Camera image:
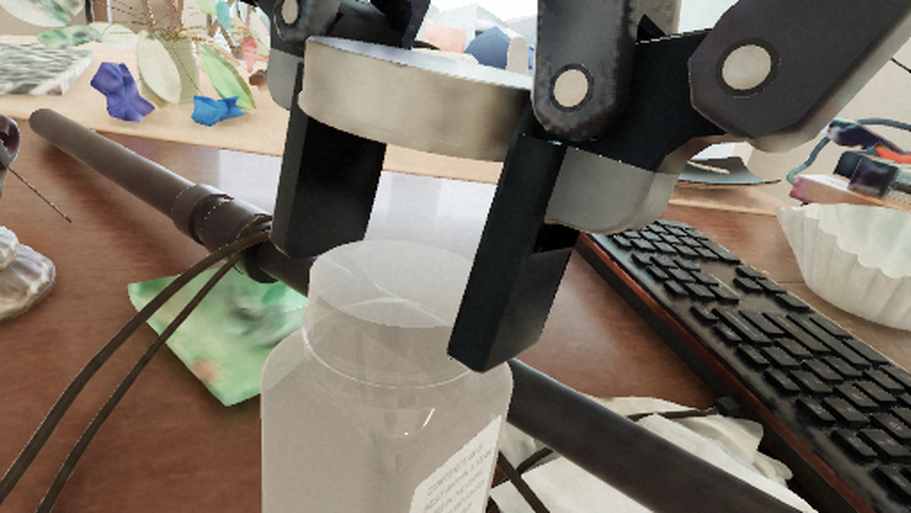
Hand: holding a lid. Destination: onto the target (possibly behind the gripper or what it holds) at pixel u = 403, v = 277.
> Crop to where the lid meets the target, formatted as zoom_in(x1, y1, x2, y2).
zoom_in(240, 0, 670, 430)
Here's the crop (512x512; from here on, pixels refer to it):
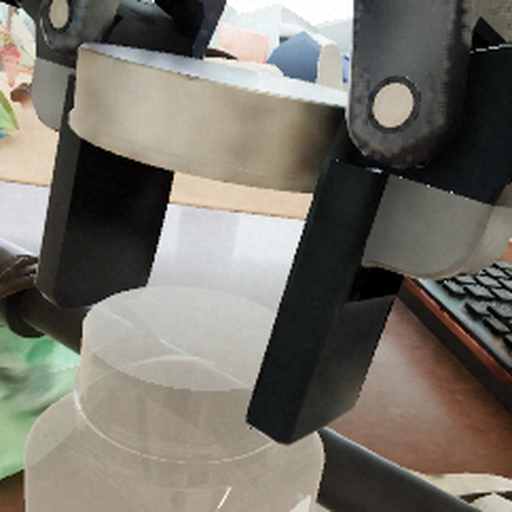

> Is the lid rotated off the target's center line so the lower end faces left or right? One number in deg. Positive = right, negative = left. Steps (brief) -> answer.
Lower end at [229, 151]
10 mm back along its center line: [242, 79]
If it were straight, that would be at [239, 79]
The difference has a component of 2.8 px right
At about 7.17 px/mm, that's 2.8 / 7.17 = 0.4 mm
Its upper end leans asin(0.4 / 10) = 2° that way, so its lower end points left
=> -2

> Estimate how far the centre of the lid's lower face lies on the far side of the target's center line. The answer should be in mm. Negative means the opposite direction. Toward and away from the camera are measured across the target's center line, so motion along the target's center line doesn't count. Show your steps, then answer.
Lower end at [229, 151], target at [194, 330]
Gap along the axis ≈ 30.8 mm
Pushed straight on, it lands at [203, 335]
Its miss has a component of 3.3 px to the near side
Scale that way ≈ 2.86 px/mm
Offset = 3.3 / 2.86 = 1.2 mm
=> -1.2

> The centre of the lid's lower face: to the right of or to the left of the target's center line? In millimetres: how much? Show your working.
Lower end at [229, 151], target at [194, 330]
Gap along the axis ≈ 30.8 mm
Pushed straight on, it lands at [203, 335]
Its miss has a component of 10.1 px right
Scale that way ≈ 5.97 px/mm
Offset = 10.1 / 5.97 = 1.7 mm
=> Right, 1.7 mm

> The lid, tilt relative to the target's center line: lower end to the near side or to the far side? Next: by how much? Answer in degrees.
Near side, 2°

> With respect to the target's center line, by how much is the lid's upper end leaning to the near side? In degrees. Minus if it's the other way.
-2

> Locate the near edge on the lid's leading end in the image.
[226, 185]

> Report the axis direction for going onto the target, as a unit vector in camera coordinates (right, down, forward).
[-0.16, 0.89, 0.43]

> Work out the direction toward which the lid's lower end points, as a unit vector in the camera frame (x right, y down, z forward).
[-0.20, 0.90, 0.38]
